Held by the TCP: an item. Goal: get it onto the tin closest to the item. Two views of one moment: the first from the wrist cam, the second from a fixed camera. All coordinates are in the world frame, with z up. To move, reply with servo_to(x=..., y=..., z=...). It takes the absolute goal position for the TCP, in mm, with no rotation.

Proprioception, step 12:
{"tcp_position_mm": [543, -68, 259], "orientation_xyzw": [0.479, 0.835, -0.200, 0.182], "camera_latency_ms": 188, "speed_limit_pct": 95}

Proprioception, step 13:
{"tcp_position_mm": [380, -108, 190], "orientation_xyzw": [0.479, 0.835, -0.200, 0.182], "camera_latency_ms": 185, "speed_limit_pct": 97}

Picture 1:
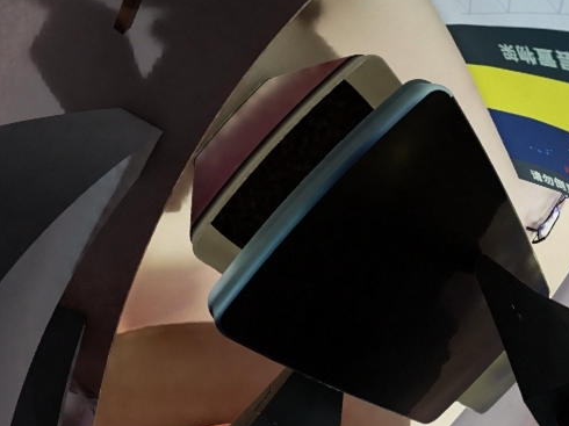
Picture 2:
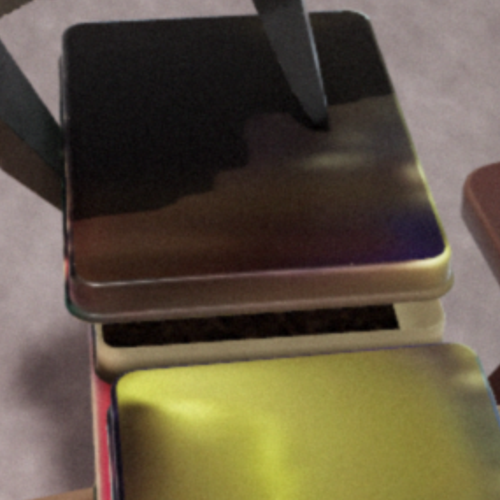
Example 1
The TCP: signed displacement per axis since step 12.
[-163, -40, -69]
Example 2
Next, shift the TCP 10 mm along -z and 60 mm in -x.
servo_to(x=320, y=-108, z=180)
